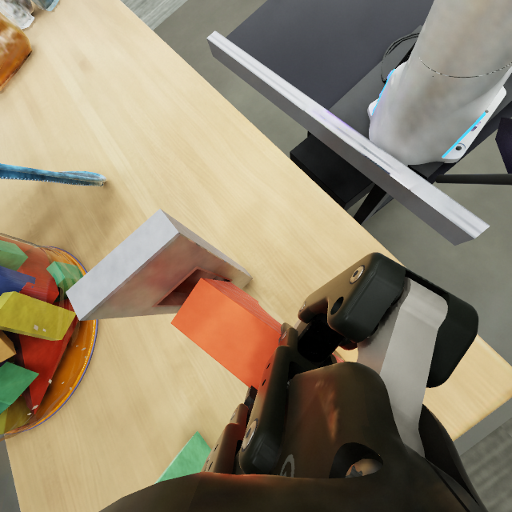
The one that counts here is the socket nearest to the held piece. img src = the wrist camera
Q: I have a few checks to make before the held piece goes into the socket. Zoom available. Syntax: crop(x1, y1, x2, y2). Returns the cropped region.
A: crop(140, 230, 330, 420)
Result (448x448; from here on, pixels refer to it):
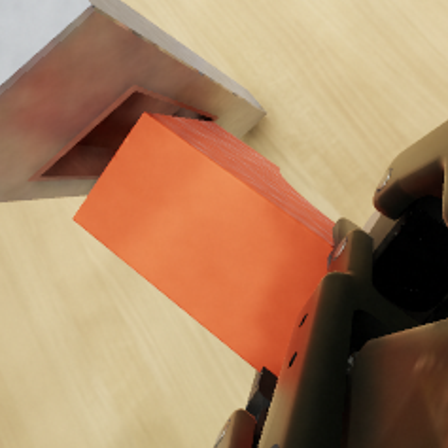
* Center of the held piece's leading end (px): x=158, y=160
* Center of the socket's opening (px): x=144, y=141
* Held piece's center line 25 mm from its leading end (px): x=213, y=200
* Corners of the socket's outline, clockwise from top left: x=39, y=176, x=135, y=90, x=214, y=119, x=151, y=175
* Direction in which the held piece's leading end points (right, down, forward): [-0.82, -0.53, 0.21]
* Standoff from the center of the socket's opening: 9 mm
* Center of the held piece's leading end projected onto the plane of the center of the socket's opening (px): x=144, y=141

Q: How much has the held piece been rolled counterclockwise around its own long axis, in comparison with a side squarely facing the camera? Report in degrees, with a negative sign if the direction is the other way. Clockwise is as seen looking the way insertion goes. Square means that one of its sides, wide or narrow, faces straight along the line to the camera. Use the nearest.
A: +14

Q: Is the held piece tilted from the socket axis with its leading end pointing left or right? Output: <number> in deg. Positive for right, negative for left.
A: -15
